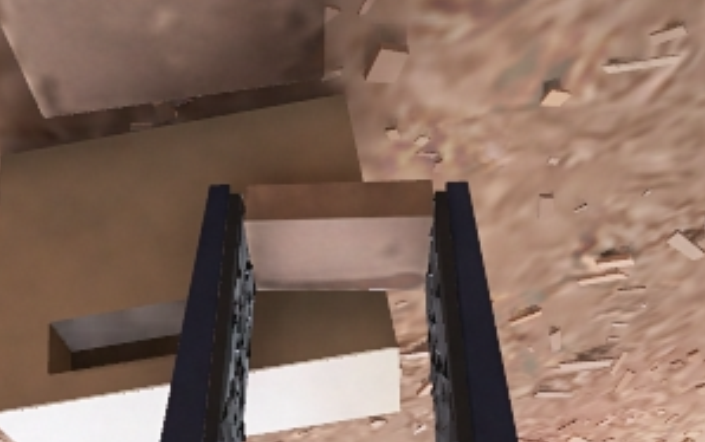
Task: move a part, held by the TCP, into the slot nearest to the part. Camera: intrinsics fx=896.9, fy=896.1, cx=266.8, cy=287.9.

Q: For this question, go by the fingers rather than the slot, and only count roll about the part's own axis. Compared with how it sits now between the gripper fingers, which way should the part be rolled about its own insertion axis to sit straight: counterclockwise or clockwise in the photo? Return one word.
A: counterclockwise
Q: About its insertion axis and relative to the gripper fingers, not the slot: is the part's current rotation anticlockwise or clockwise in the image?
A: clockwise
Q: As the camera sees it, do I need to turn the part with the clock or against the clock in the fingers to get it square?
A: against
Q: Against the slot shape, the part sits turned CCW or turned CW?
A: CW
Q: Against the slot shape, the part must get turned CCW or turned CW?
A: CCW
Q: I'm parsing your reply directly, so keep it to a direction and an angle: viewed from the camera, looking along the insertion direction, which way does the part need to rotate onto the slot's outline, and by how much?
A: counterclockwise 10.4°
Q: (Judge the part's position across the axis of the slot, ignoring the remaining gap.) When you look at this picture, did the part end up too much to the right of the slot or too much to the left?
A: right
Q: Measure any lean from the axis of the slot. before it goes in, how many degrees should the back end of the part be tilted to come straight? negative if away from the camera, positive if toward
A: +3.1°
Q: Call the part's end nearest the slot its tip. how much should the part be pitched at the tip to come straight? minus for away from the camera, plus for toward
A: -3.1°
